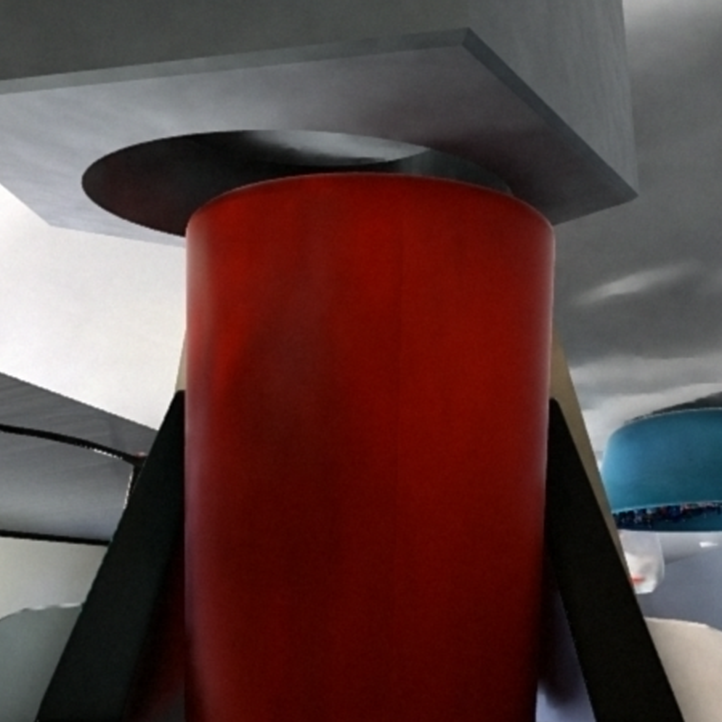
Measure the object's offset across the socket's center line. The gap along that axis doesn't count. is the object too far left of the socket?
no

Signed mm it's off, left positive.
-8.5 mm

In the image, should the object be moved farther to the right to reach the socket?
No

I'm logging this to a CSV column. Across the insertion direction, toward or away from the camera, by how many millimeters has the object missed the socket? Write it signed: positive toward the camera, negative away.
-1.3

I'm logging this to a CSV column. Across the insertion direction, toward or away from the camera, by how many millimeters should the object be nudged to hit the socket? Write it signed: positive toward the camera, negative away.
1.3

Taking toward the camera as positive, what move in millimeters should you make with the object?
1.3 mm

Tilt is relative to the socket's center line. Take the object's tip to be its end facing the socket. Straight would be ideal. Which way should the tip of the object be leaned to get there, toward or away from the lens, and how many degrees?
Toward the lens, 4°

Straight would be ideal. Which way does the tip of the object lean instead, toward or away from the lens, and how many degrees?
Away from the lens, 4°

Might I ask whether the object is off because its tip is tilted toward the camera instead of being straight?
No
